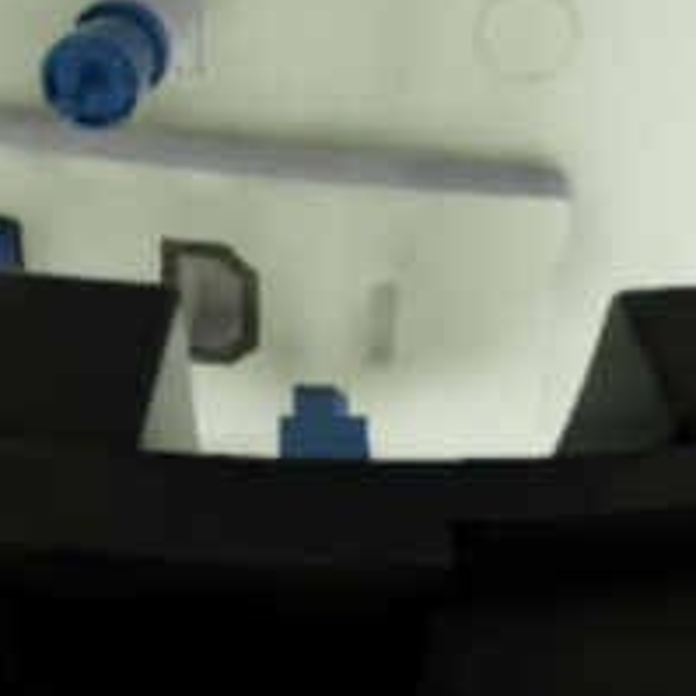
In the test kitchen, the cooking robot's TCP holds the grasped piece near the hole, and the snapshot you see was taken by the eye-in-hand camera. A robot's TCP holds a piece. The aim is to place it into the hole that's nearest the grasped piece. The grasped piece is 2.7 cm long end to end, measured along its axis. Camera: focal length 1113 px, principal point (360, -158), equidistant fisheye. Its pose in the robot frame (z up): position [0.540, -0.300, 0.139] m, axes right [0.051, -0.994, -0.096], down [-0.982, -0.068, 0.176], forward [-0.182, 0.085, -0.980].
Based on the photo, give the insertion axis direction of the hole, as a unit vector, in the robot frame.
[0.00, 0.00, -1.00]
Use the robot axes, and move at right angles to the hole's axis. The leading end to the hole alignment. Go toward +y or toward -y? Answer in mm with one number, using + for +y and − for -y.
20
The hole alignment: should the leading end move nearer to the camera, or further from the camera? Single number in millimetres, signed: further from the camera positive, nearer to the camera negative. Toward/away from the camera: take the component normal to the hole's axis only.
-7
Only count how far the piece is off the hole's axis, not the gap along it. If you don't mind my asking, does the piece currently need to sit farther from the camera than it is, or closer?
closer
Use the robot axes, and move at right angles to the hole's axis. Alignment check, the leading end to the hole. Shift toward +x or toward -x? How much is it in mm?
+x, 12 mm
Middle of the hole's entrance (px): (210, 306)
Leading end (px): (320, 427)
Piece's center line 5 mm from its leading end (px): (320, 447)
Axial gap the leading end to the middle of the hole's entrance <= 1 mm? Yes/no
No
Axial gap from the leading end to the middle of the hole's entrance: 13 mm
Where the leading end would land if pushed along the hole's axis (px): (330, 377)
